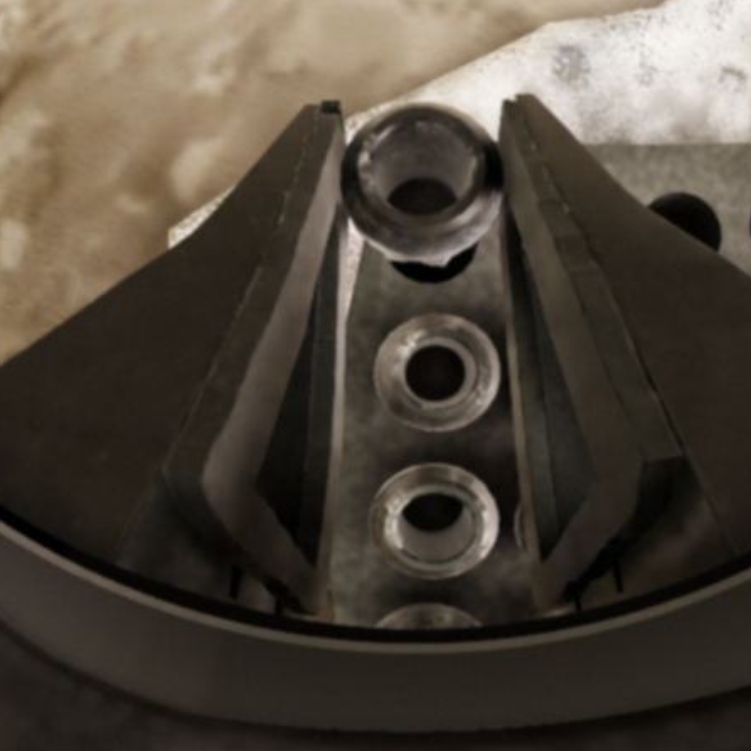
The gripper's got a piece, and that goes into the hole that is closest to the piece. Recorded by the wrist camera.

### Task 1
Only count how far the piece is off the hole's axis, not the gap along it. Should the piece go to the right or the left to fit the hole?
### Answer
It should go to the right.
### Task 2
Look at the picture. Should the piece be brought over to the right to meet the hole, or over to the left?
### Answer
right
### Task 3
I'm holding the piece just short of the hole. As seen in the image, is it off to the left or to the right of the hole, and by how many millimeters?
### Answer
To the left, 2 mm
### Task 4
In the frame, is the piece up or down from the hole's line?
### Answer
It's down from the line in the frame.
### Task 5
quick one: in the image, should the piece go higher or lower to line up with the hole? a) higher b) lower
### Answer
a
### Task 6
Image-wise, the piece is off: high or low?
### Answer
Low
